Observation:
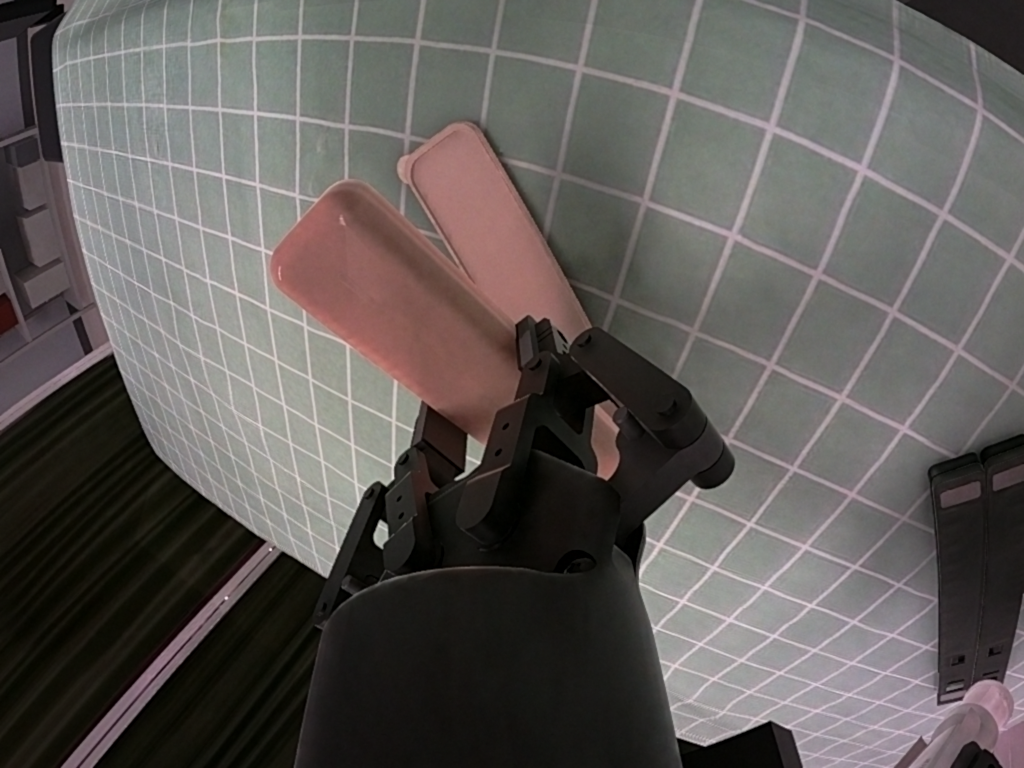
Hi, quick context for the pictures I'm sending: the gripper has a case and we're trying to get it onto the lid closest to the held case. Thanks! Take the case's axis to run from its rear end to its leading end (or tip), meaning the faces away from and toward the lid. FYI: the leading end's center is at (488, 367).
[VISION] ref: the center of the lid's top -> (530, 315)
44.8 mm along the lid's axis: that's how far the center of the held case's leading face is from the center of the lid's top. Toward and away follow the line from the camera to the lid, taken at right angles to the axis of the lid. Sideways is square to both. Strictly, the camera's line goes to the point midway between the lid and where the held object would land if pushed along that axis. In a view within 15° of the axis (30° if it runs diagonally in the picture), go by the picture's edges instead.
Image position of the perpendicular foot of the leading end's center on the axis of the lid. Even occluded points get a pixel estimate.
(489, 360)
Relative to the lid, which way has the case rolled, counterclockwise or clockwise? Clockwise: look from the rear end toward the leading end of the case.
Counterclockwise
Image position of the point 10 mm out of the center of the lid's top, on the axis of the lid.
(522, 324)
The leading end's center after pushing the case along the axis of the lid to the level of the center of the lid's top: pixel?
(530, 321)
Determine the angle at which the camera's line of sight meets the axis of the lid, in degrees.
34°
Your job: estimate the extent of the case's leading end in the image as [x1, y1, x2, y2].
[282, 178, 632, 485]
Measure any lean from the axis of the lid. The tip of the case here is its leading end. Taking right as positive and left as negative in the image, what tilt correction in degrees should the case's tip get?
28°
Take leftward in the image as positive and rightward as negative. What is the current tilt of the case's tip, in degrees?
28°
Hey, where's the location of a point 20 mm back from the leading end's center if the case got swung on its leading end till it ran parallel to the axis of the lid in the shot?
(465, 393)
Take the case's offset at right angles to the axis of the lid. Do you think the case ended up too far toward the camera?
No
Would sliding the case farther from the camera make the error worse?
Yes
